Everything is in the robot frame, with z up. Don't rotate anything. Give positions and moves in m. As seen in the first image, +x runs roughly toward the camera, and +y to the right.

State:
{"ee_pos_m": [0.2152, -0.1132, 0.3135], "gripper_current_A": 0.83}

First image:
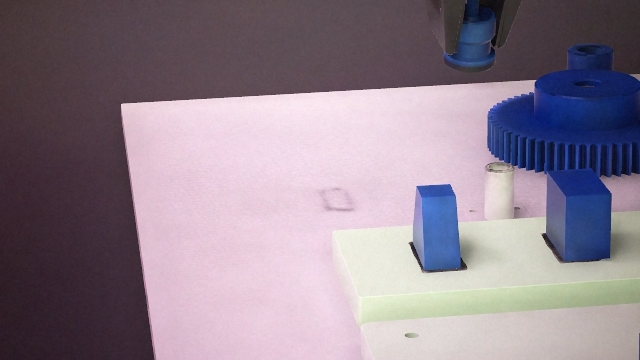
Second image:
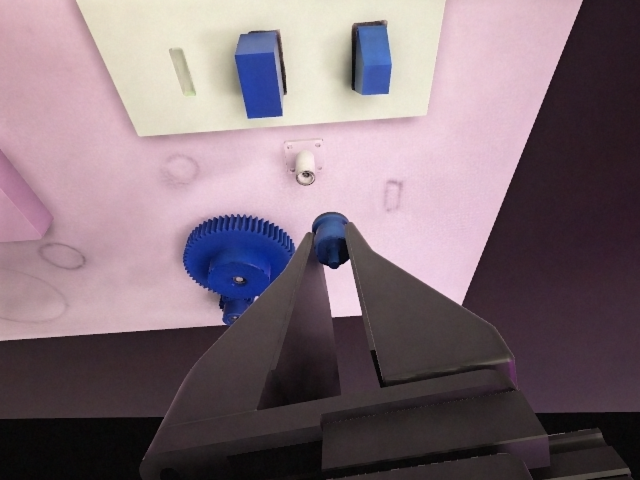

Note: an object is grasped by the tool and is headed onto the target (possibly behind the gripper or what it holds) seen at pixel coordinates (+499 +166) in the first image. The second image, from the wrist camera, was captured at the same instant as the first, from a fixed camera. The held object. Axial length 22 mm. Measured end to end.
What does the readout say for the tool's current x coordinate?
0.2152 m
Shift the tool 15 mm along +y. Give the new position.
[0.2152, -0.0982, 0.3135]
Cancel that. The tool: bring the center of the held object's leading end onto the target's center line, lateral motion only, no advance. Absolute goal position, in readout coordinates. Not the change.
[0.2129, -0.1047, 0.3135]
